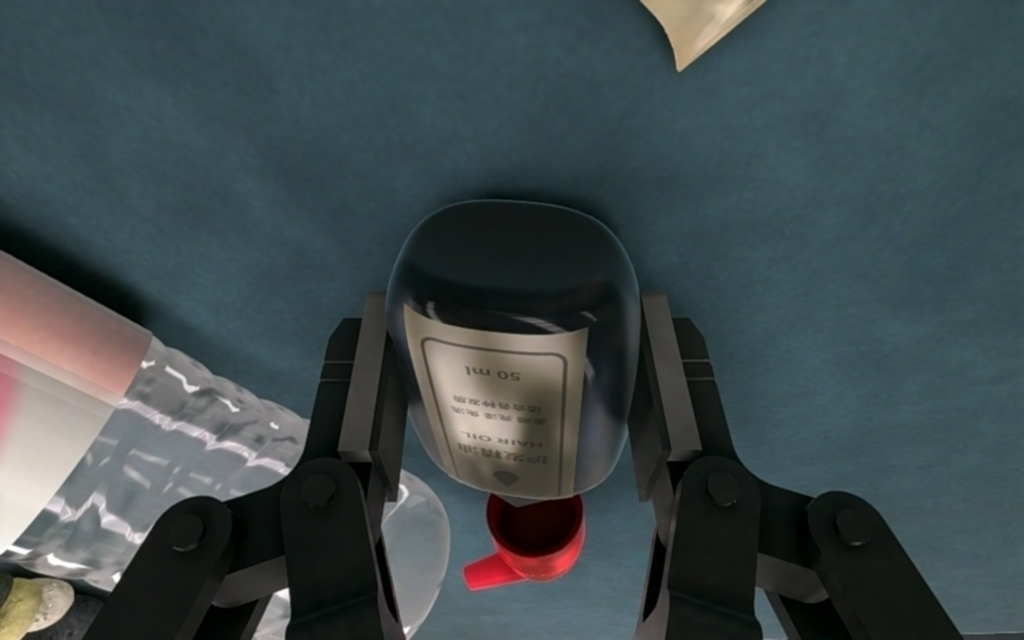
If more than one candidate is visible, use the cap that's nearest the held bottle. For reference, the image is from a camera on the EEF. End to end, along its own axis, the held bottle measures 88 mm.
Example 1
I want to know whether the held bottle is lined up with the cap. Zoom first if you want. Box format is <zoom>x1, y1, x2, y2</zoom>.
<zoom>320, 150, 740, 570</zoom>
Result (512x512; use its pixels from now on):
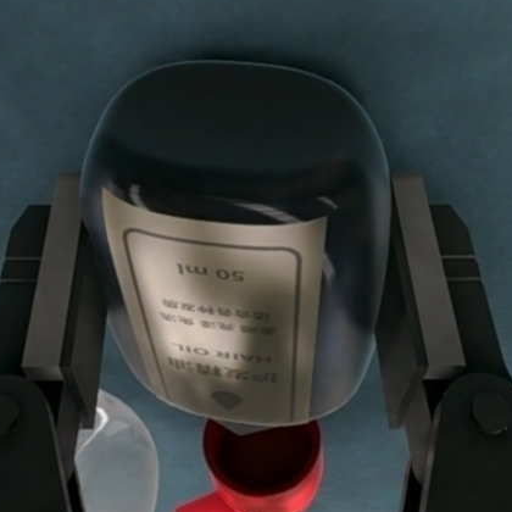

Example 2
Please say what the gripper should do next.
Tilt the held bottle's rear end 4° left and 5° to the far side, pivoting on its leading end. Move the held bottle 2 mm to the near side. Then push it straight in.
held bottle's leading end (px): (248, 381)
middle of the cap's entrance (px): (261, 437)
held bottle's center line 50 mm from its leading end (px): (240, 267)
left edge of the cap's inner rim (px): (209, 449)
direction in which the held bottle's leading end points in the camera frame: [0.05, 0.60, 0.80]
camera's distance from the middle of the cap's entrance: 20.3 cm
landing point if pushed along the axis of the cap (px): (259, 431)
